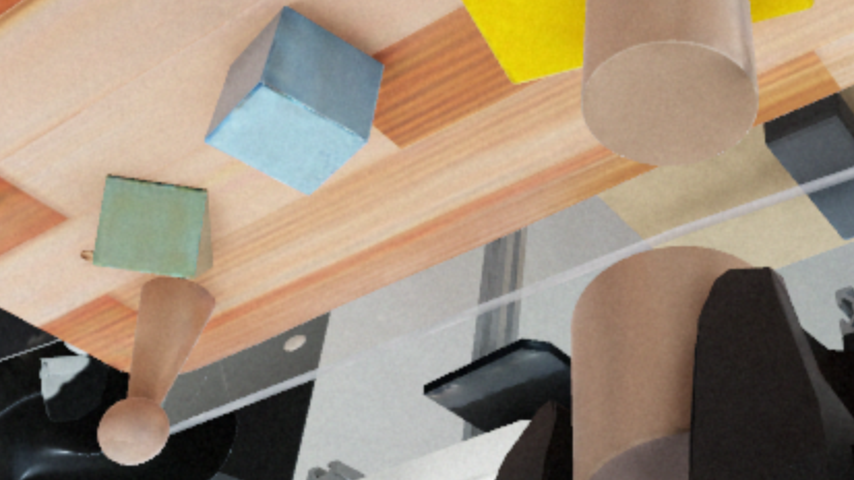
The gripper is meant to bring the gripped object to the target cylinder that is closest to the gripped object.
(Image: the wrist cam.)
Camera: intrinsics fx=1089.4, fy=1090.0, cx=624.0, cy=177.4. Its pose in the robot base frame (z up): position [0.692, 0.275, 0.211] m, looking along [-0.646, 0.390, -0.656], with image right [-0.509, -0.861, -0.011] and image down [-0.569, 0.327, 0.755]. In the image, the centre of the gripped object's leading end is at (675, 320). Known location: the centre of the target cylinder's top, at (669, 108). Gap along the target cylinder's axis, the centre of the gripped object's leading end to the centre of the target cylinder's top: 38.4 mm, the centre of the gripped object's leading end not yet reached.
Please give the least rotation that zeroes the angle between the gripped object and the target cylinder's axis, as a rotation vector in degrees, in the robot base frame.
[-8, -7, 0]
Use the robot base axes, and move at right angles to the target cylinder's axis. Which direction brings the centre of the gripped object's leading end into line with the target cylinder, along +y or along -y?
-y
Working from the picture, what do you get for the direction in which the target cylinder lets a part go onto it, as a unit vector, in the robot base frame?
[0.00, 0.00, -1.00]
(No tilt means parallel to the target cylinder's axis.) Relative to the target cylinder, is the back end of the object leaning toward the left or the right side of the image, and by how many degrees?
Toward the right side, 4 degrees
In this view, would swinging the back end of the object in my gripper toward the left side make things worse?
No
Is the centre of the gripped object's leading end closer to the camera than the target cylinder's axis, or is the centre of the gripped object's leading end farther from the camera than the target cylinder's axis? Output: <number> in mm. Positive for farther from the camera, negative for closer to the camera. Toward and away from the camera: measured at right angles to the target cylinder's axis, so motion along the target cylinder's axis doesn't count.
3.1
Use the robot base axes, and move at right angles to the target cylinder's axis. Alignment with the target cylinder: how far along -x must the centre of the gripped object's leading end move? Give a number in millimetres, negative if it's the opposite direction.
-2.8
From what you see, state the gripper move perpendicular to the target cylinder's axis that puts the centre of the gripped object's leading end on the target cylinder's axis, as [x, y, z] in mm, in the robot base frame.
[2.8, -1.4, 0.0]
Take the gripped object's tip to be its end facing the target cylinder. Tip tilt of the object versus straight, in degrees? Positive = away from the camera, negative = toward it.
+10°
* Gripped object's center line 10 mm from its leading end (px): (681, 375)
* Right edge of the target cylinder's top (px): (760, 106)
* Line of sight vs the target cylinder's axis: 45°
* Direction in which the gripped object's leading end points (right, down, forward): [-0.05, -0.62, 0.78]
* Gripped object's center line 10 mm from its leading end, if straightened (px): (676, 383)
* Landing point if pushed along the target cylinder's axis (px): (670, 122)
